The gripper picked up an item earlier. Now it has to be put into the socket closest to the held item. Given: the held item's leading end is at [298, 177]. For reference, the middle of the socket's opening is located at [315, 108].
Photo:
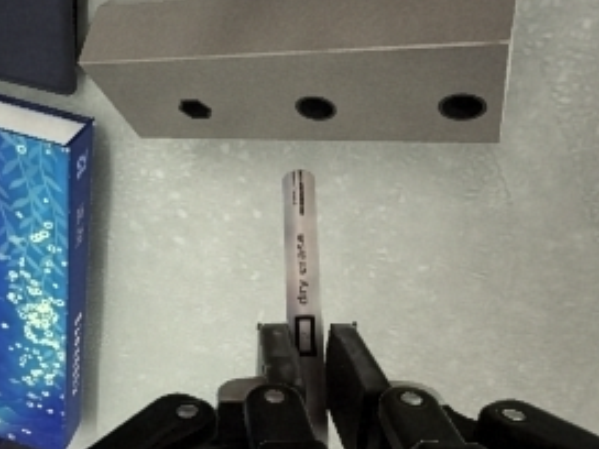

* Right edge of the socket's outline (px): [332, 111]
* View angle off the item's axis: 58 deg
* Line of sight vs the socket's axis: 57 deg
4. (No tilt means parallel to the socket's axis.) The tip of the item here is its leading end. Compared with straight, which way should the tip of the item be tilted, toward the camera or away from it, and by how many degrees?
Toward the camera, 6°
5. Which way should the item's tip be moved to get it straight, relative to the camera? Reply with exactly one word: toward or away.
toward
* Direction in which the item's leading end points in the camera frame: [0.02, -0.93, 0.36]
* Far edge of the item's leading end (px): [296, 186]
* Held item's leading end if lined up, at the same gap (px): [300, 175]
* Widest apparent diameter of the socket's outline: 34 px
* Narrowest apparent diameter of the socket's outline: 19 px
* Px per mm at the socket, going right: 3.1
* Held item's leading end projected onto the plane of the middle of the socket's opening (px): [314, 111]
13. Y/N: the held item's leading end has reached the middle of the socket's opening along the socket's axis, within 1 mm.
No
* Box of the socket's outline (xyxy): [298, 98, 332, 118]
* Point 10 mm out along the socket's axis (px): [309, 135]
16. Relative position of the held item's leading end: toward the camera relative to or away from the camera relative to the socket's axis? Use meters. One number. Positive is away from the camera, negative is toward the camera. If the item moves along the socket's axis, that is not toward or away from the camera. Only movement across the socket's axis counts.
0.002
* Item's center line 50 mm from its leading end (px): [304, 329]
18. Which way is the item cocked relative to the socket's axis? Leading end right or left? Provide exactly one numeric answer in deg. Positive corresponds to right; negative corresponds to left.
-13
